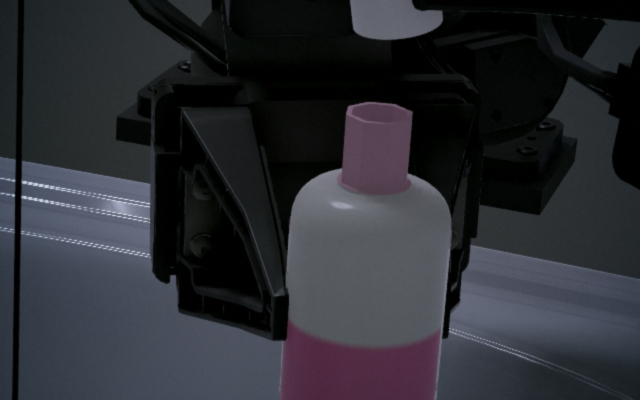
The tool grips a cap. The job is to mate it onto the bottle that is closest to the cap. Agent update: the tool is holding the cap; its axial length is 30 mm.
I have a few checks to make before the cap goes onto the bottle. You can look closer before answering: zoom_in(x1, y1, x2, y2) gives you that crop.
zoom_in(300, 0, 510, 210)
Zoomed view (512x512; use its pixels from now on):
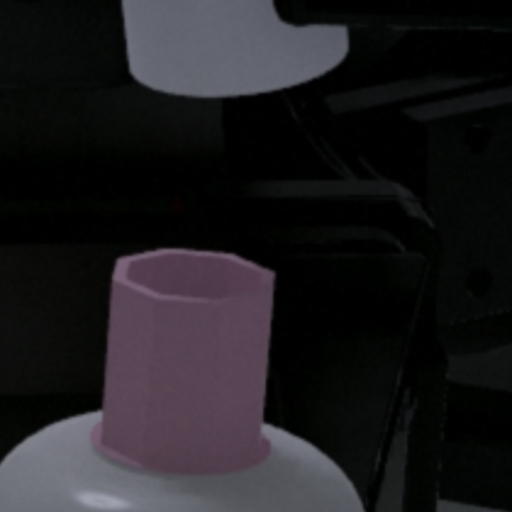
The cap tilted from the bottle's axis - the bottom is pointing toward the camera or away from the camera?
Away
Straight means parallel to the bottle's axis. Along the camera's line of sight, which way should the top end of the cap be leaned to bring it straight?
Away from the camera
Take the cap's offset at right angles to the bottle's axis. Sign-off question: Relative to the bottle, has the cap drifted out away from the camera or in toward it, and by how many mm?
Out away from the camera, 3 mm
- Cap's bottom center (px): (238, 55)
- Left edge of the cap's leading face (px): (129, 64)
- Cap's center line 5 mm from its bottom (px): (234, 12)
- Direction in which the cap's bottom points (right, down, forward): [0.11, 0.90, 0.42]
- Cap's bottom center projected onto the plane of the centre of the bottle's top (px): (220, 269)
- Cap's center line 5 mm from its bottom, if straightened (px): (242, 11)
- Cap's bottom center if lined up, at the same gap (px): (212, 61)
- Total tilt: 11°
